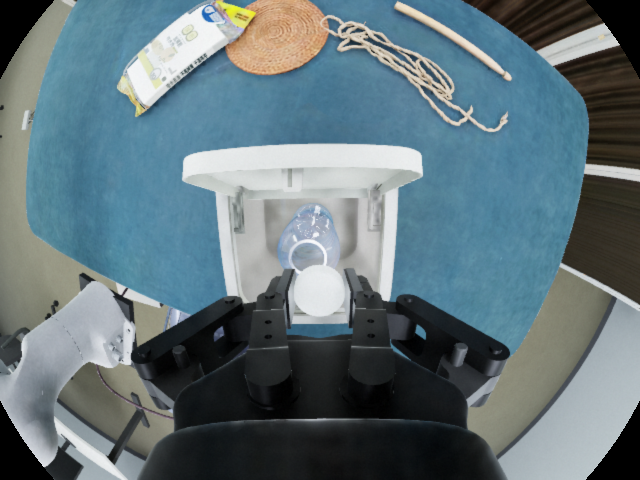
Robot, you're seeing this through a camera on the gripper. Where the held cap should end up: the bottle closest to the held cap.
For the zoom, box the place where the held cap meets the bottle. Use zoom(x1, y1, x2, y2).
zoom(270, 210, 380, 320)
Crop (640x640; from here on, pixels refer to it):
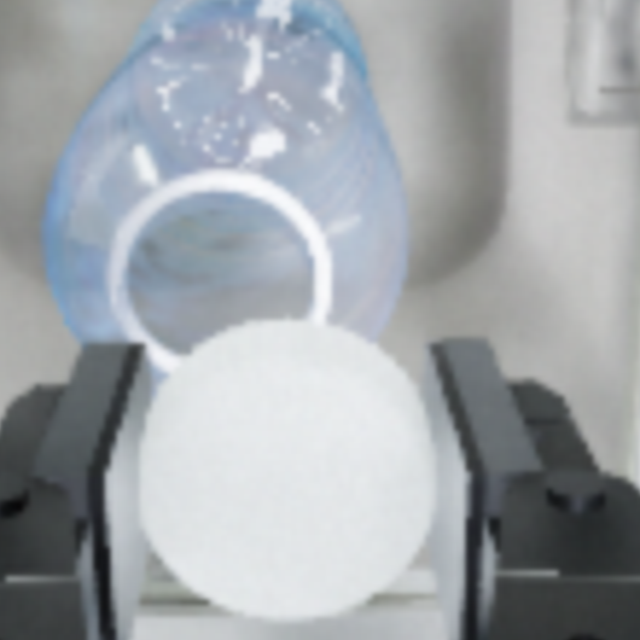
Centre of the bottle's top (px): (220, 281)
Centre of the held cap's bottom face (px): (287, 452)
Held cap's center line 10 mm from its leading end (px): (287, 494)
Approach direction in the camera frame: [-0.01, -0.26, 0.97]
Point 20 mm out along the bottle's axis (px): (213, 336)
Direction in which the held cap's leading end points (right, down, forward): [-0.01, -0.26, 0.96]
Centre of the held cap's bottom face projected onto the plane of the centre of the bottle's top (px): (285, 325)

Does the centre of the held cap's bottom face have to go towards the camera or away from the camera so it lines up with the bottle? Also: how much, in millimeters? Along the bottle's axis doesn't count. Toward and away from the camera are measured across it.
6 mm towards

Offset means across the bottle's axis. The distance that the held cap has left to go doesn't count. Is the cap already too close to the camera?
No

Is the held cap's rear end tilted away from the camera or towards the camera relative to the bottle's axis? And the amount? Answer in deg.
0 degrees

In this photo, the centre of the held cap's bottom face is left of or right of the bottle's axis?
Right
